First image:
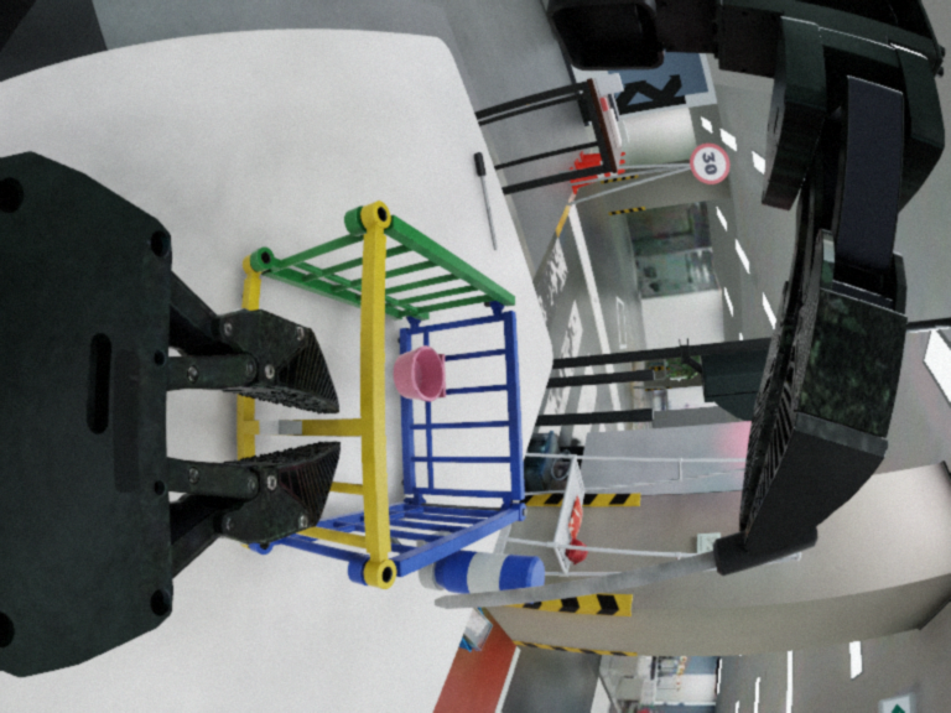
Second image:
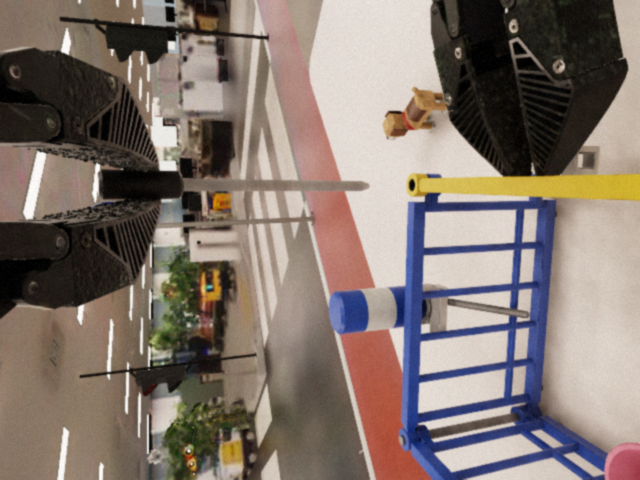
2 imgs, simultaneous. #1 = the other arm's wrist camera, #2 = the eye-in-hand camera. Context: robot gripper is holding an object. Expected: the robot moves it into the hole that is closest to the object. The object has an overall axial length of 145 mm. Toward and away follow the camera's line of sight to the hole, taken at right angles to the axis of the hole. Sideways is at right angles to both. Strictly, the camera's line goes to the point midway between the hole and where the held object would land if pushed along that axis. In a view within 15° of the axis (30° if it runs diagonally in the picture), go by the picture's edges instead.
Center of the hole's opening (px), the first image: (387, 574)
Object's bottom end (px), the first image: (436, 602)
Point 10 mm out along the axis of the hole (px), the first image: (405, 578)
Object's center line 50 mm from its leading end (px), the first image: (549, 592)
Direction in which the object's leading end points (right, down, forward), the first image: [-0.85, 0.33, 0.40]
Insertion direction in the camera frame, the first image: [-0.89, 0.10, 0.44]
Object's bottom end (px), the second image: (367, 186)
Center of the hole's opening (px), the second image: (411, 185)
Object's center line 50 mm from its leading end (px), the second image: (294, 185)
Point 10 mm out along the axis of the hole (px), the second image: (396, 185)
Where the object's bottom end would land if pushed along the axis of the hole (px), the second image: (404, 185)
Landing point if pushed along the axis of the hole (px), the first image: (389, 592)
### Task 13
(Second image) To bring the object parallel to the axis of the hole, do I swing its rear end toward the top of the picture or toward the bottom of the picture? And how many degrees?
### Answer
Down, 0.6°
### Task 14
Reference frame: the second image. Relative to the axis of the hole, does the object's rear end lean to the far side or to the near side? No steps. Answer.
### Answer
Near side
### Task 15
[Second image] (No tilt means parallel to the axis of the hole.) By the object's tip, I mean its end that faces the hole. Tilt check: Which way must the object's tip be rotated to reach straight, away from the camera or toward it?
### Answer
The tip must be rotated 13.2° toward the camera.
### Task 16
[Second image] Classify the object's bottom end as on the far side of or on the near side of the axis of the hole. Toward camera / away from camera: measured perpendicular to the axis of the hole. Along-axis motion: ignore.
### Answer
Far side
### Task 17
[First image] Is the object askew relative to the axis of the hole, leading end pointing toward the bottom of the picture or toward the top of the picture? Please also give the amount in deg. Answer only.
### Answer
Down, 11.7°
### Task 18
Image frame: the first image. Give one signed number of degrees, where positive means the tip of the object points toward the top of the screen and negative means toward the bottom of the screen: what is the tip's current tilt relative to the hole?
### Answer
-11.7
